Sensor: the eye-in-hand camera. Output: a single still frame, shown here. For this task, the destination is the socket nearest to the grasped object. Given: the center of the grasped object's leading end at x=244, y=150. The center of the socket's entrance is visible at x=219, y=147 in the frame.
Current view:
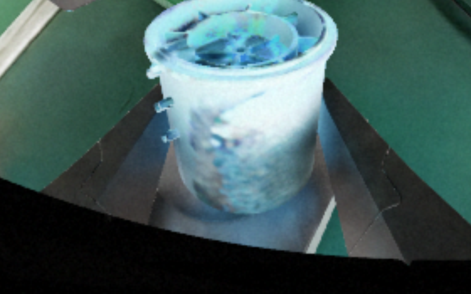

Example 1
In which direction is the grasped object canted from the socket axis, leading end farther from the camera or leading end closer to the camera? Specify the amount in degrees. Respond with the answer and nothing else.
Closer, 11°
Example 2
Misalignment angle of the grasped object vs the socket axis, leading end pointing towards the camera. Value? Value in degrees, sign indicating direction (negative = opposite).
11
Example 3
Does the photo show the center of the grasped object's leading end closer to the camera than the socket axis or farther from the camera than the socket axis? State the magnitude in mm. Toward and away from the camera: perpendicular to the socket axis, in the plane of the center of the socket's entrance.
Closer, 4.8 mm
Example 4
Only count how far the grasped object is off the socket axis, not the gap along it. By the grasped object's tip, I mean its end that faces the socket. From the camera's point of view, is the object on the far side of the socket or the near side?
The near side
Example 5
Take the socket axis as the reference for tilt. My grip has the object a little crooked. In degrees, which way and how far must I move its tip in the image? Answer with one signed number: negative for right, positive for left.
2°
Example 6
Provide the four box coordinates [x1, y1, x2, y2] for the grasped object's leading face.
[177, 105, 313, 215]
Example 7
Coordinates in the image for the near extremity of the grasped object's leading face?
x=249, y=215
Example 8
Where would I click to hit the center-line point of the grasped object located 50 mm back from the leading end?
x=239, y=36
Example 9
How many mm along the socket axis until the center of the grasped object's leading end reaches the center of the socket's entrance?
5.4 mm
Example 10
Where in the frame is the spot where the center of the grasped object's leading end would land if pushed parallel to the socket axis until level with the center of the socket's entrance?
x=244, y=158
